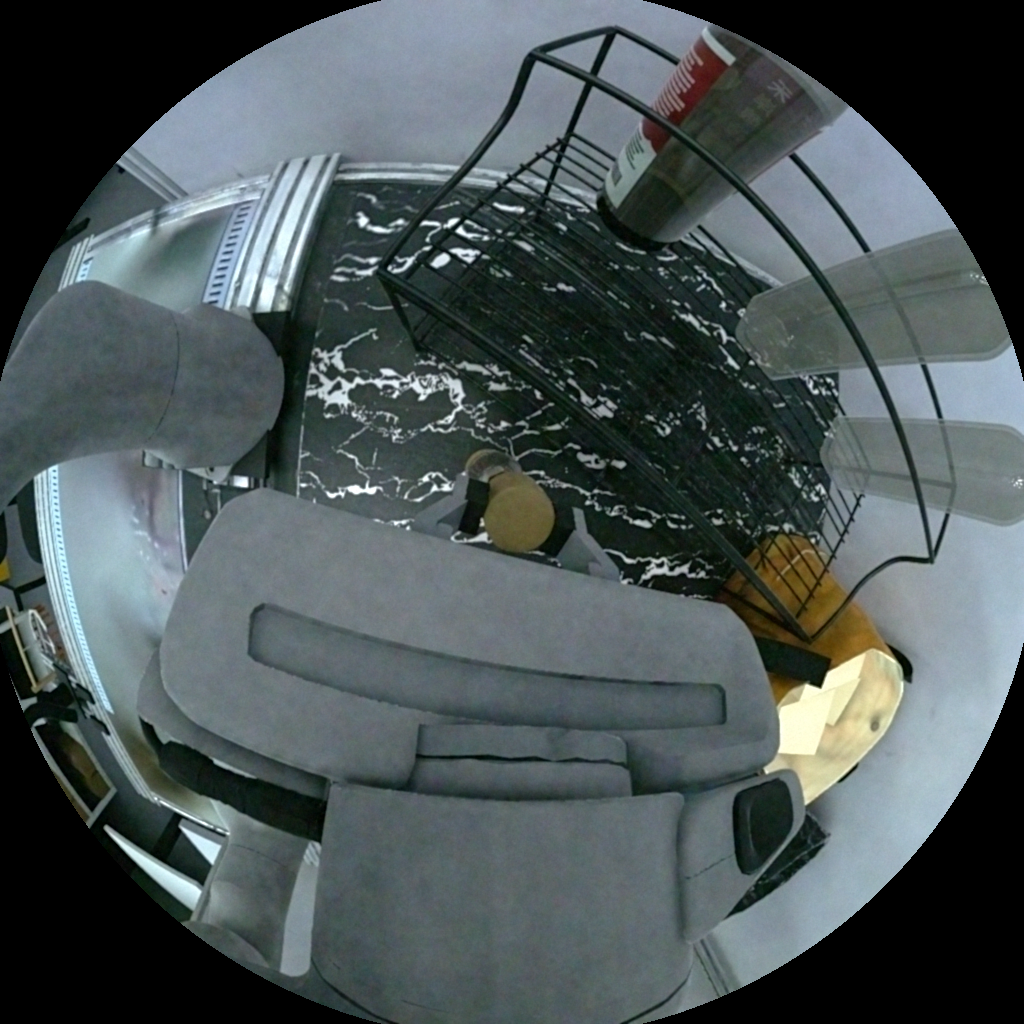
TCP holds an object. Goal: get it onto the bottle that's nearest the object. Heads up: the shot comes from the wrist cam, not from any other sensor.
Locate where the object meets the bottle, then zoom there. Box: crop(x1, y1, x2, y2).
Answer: crop(470, 450, 590, 570)
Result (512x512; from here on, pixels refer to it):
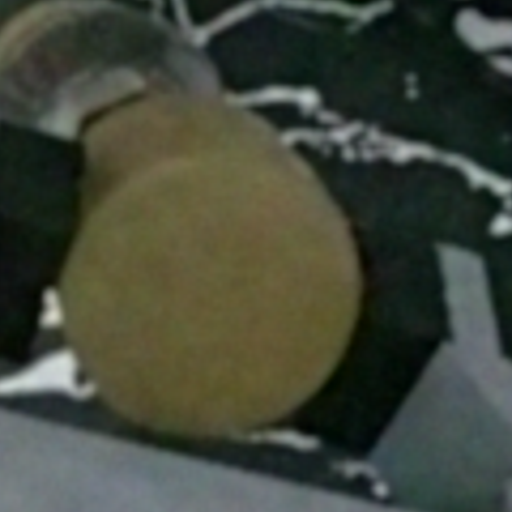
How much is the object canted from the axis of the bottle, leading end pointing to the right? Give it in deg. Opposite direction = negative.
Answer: -0.4
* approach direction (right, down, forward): [-0.12, -0.18, 0.98]
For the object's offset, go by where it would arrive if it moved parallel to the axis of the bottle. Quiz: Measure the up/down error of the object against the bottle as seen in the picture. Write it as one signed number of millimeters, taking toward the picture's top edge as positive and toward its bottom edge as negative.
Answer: -2.3 mm
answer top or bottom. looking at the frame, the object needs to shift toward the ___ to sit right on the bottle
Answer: top
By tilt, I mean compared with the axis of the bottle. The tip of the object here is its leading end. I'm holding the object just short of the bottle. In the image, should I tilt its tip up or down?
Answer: Down
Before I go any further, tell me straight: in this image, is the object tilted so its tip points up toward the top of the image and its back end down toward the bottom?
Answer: Yes
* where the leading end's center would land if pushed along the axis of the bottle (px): (153,191)
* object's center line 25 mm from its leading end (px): (212,296)
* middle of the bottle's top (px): (140,173)
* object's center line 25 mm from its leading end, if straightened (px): (210,264)
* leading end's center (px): (178,223)
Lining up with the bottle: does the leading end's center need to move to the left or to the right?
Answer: left
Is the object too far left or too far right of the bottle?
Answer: right
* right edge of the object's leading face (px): (310,220)
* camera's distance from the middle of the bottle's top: 19.6 cm
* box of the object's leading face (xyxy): [44, 92, 310, 348]
